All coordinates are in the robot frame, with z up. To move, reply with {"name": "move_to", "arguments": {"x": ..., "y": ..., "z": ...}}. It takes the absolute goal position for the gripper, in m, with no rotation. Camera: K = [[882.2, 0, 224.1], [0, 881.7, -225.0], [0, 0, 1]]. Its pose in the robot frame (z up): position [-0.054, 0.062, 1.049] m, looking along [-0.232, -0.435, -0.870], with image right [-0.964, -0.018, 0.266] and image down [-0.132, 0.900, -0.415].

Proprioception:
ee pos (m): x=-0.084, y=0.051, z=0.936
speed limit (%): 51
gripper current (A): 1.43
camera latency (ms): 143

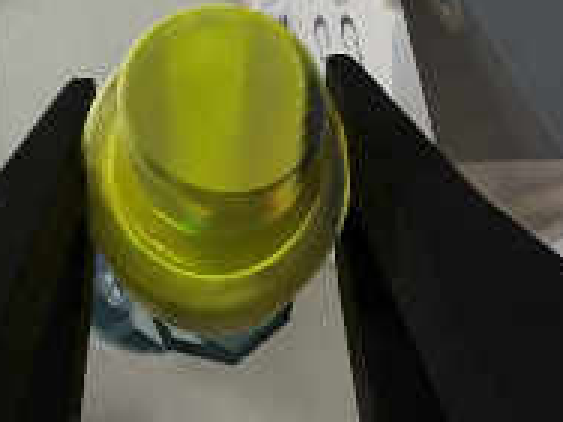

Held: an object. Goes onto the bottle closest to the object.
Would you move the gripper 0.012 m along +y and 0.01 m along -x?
{"name": "move_to", "arguments": {"x": -0.094, "y": 0.063, "z": 0.936}}
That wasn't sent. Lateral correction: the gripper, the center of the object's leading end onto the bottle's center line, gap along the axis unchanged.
{"name": "move_to", "arguments": {"x": -0.088, "y": 0.058, "z": 0.936}}
